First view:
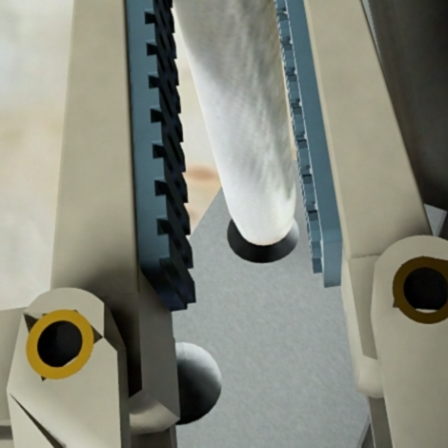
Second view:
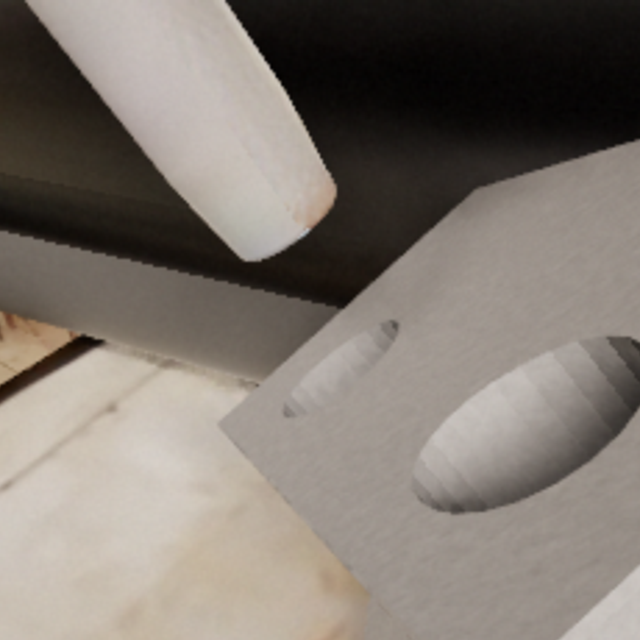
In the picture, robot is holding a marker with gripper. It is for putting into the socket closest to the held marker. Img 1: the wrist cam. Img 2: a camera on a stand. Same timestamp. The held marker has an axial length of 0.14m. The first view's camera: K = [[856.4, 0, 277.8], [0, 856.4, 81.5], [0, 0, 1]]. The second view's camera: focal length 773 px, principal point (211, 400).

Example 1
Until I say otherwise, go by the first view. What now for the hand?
Swing the marker's back end 5° to the right and 11° away from the viewer, pivoting on its leading end. Move the marker 10 mm away from the viewer. Then slide it straight in.
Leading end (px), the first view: (264, 219)
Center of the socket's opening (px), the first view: (262, 231)
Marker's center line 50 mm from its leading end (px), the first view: (240, 94)
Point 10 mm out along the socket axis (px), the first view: (261, 206)
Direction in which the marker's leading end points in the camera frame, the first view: [0.07, 0.57, 0.82]
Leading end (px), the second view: (290, 230)
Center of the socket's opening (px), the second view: (337, 370)
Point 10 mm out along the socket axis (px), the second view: (285, 310)
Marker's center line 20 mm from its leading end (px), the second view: (174, 75)
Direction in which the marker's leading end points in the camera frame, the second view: [0.61, 0.69, 0.38]
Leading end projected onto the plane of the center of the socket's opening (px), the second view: (389, 350)
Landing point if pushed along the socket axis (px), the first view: (264, 264)

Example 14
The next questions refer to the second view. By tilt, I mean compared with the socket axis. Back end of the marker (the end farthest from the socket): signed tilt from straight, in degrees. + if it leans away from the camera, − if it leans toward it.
-12°

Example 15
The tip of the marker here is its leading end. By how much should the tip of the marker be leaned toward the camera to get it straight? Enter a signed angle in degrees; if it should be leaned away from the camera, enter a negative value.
12°

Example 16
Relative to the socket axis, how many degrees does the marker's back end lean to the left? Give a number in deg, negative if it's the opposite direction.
-2

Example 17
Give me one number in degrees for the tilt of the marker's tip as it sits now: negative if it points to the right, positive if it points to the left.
+2°
